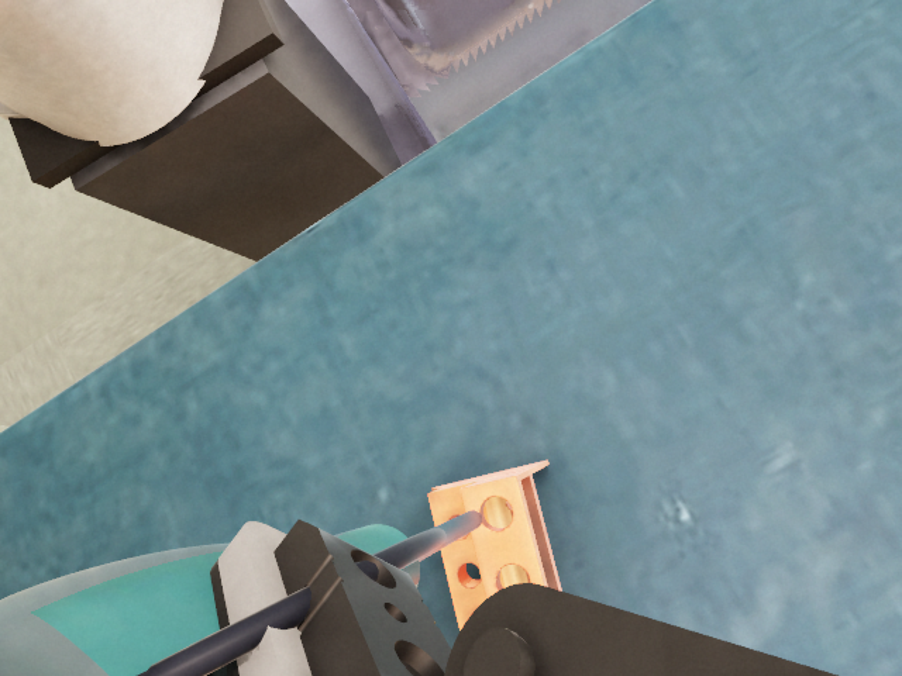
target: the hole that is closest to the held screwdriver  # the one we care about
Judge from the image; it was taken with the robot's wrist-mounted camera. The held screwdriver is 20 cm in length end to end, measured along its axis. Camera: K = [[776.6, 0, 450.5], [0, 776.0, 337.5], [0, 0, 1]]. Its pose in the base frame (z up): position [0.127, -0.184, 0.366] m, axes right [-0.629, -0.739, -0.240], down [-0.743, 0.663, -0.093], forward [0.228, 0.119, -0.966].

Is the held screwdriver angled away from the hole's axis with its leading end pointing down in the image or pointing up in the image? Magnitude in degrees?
0.8° down
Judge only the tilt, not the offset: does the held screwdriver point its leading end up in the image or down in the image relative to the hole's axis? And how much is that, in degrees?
0.8° down
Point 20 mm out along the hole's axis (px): [485, 521]
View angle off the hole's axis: 12.8°
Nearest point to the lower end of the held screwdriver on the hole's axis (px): [474, 528]
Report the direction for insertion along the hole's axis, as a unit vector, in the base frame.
[0.00, 0.00, -1.00]
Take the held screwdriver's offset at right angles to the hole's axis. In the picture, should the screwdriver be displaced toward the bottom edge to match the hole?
Yes
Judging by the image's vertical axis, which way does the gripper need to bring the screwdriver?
Down
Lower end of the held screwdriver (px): [479, 516]
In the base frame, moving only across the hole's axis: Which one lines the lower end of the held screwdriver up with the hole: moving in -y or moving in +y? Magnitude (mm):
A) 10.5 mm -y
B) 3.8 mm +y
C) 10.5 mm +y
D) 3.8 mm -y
B
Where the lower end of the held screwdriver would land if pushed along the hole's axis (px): [500, 503]
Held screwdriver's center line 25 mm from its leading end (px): [460, 526]
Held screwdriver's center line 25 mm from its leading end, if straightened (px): [461, 527]
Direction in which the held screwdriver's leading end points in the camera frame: [0.26, 0.11, 0.96]
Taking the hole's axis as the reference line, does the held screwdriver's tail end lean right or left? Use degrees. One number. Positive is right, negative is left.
-1.1
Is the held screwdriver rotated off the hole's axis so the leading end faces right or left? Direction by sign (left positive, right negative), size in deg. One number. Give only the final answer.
-1.1
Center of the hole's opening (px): [496, 513]
